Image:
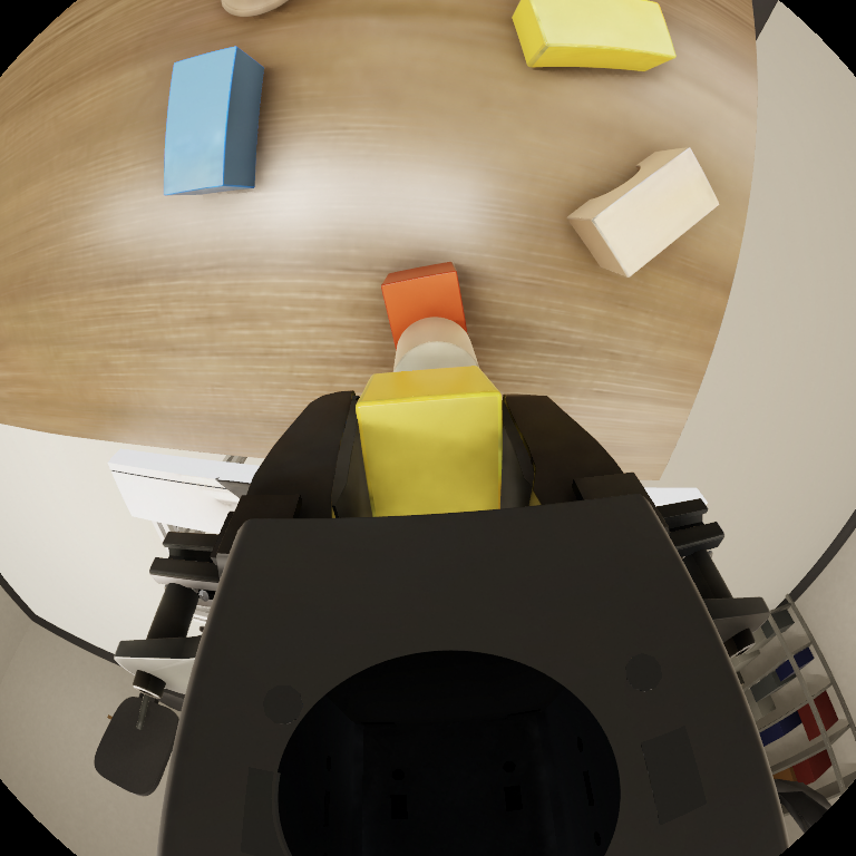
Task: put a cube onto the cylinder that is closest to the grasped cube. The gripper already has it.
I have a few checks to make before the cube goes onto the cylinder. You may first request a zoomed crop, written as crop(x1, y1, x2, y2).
crop(310, 270, 570, 530)
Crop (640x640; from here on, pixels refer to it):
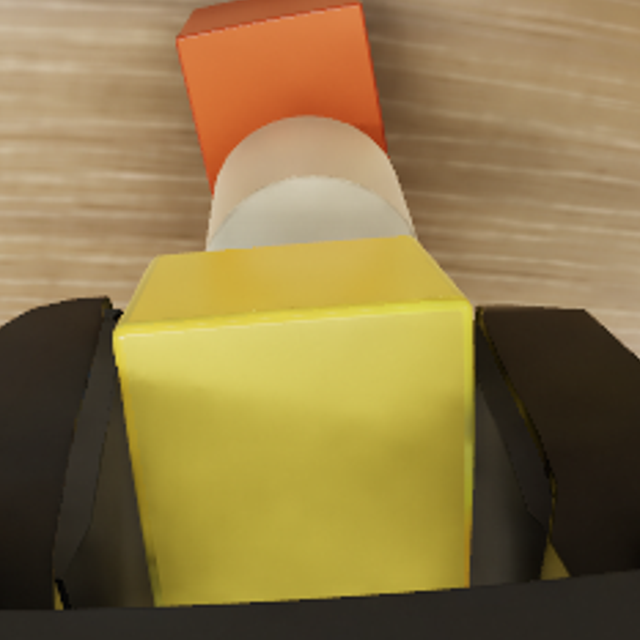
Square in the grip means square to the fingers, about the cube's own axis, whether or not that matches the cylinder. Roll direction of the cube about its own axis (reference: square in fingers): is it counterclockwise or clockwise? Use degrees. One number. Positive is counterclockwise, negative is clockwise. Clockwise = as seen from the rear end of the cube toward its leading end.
1
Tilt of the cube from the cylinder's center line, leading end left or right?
left
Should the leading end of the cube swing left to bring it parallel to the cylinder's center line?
no
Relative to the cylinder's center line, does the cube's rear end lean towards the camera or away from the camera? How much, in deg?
towards, 12°
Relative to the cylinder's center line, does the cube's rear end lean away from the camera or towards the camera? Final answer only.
towards
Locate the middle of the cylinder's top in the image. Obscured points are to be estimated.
(313, 282)
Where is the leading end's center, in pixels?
(293, 370)
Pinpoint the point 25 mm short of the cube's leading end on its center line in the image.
(301, 459)
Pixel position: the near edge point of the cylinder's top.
(308, 176)
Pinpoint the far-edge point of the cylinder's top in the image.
(318, 379)
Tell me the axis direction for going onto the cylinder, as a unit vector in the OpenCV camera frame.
[-0.01, -0.53, 0.85]
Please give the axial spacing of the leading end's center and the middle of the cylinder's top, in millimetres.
21.6 mm
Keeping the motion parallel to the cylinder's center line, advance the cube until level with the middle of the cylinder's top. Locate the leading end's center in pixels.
(290, 287)
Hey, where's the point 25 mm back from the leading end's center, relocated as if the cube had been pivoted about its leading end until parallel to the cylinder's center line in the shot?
(297, 511)
